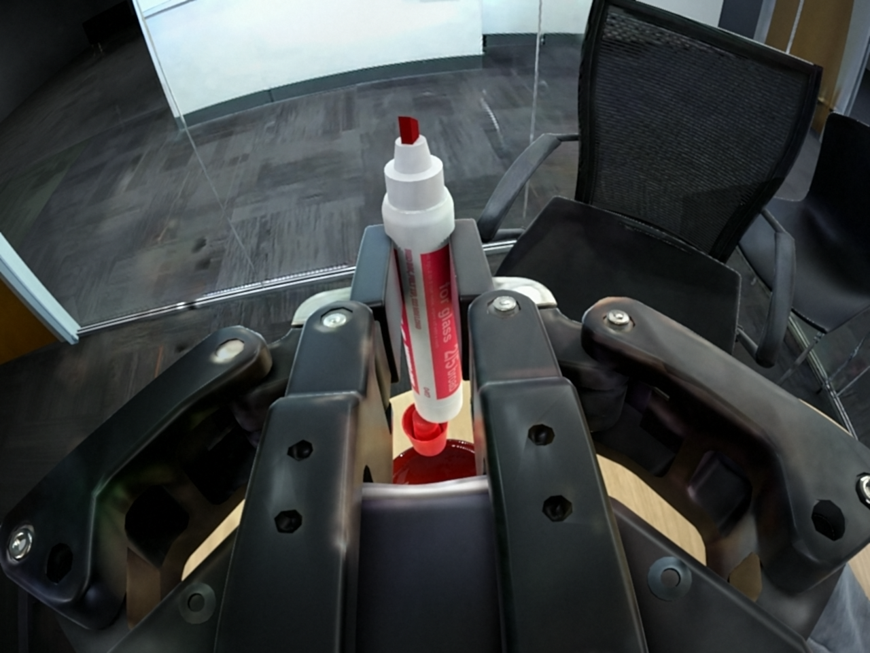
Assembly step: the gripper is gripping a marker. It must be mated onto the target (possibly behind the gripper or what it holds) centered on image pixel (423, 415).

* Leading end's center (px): [438, 402]
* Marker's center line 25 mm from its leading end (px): [434, 365]
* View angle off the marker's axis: 30 deg
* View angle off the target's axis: 25 deg
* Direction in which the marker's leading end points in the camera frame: [0.06, 0.65, 0.76]
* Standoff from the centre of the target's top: 0.29 cm
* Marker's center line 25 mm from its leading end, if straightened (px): [434, 370]
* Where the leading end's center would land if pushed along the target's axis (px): [439, 406]

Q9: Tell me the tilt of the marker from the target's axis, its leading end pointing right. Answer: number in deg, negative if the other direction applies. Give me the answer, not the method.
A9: -1

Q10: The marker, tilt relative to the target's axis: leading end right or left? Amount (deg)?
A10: 1 deg left

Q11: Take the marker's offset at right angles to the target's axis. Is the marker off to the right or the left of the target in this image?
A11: The right

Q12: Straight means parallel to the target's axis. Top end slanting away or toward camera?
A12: away

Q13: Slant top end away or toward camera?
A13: toward

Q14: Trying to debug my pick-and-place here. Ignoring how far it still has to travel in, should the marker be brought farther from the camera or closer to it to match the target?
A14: Closer

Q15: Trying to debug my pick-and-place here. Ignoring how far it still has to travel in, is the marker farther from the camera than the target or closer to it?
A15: Farther
